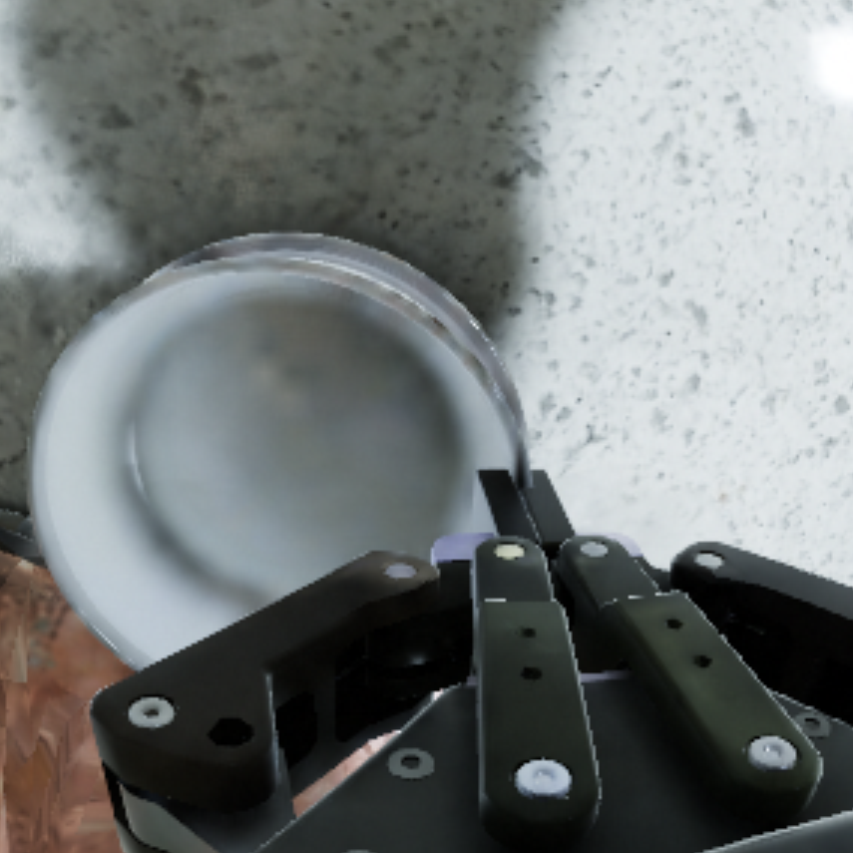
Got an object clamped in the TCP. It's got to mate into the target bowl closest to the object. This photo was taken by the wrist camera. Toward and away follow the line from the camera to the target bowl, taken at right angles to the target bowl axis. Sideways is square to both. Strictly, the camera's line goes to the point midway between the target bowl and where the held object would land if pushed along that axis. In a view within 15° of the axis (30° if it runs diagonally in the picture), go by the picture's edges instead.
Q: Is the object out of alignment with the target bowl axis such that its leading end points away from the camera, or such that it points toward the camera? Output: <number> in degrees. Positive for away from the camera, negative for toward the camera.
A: -2
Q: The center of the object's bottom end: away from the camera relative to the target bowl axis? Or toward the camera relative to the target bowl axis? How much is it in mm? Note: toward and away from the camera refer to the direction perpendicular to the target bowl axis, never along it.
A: toward, 12 mm
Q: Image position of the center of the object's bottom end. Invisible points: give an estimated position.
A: (295, 450)
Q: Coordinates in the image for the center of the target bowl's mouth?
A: (290, 474)
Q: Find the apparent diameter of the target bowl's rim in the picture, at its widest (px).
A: 443 px
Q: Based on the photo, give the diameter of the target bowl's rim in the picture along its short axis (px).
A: 407 px
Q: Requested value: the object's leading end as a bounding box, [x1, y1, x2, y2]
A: [129, 276, 472, 600]
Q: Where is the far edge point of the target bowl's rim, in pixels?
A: (223, 645)
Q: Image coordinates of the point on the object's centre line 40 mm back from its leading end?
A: (269, 519)
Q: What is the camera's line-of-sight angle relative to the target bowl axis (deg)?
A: 23°
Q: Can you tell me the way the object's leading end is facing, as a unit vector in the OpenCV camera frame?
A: [0.03, -0.20, 0.98]
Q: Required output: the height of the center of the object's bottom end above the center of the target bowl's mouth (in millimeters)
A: 13 mm
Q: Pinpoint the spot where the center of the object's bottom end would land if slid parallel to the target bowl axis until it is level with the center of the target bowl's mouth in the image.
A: (301, 434)
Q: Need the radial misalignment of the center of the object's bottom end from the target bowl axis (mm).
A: 12 mm
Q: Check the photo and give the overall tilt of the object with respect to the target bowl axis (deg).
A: 2°
